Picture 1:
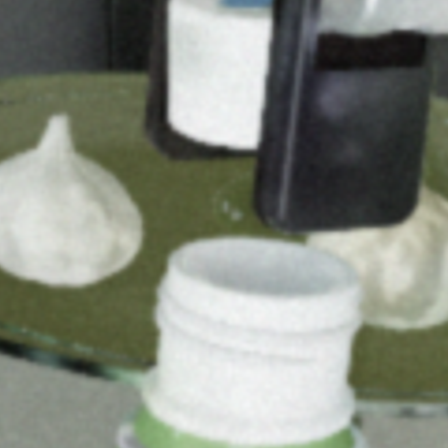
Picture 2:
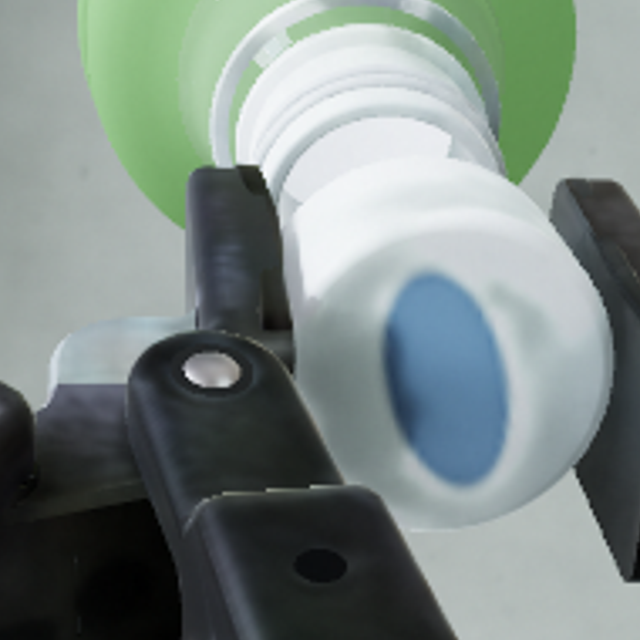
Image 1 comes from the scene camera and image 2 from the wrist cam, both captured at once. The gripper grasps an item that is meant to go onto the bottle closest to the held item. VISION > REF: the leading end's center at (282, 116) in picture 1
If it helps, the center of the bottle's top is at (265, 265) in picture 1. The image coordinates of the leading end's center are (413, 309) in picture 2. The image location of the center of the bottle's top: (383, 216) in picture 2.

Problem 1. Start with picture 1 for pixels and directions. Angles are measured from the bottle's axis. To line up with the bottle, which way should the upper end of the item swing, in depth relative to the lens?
Away from the lens
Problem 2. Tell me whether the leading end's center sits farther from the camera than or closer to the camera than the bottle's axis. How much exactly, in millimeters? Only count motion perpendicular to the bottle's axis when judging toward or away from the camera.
0.1 mm closer
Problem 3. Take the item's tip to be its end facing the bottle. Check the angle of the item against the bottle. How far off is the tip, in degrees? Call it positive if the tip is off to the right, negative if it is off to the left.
+7°
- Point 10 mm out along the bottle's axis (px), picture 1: (273, 194)
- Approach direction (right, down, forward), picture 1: [-0.13, 0.98, 0.15]
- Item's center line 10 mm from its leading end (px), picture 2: (432, 350)
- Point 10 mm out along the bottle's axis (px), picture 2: (396, 259)
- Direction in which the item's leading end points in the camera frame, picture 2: [-0.10, -0.32, 0.94]
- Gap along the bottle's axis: 20.9 mm
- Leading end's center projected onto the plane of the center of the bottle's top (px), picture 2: (383, 215)
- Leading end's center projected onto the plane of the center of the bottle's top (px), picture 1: (264, 265)
